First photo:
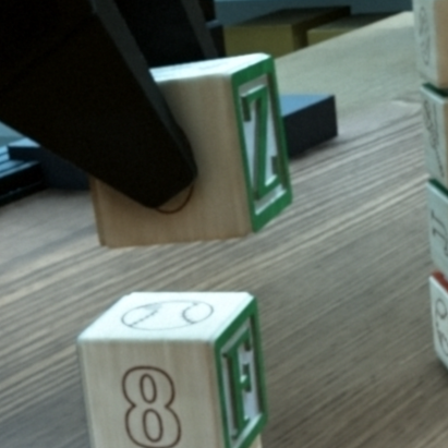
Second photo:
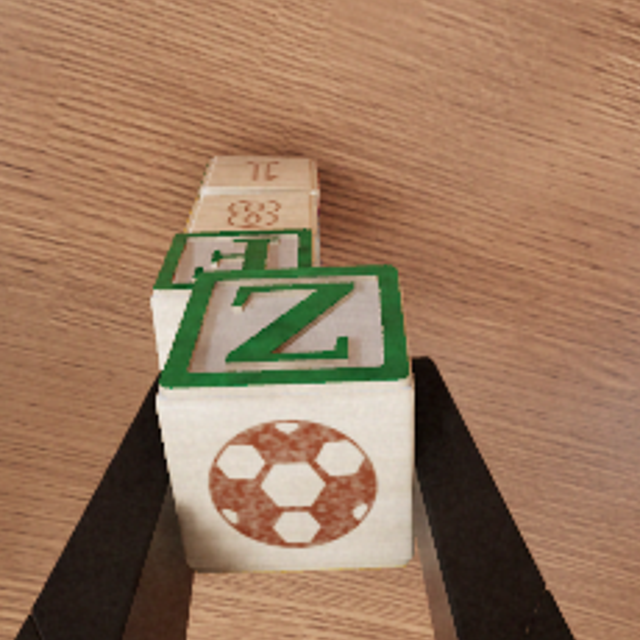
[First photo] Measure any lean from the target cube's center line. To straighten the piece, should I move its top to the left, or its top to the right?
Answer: Top to the right
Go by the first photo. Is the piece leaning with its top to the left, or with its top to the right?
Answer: Top to the left
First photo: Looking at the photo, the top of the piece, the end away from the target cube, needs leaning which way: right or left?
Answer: right
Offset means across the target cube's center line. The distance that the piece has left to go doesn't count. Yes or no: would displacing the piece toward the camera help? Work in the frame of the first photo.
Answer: No
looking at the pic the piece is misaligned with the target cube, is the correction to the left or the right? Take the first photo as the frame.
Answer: to the left
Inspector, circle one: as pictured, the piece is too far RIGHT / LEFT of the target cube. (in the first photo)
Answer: Right
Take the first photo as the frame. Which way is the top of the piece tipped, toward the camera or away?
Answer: away
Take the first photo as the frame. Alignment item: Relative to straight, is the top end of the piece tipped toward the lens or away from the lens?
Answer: The top end is tipped 4.6° away from the lens.
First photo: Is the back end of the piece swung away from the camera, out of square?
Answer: Yes
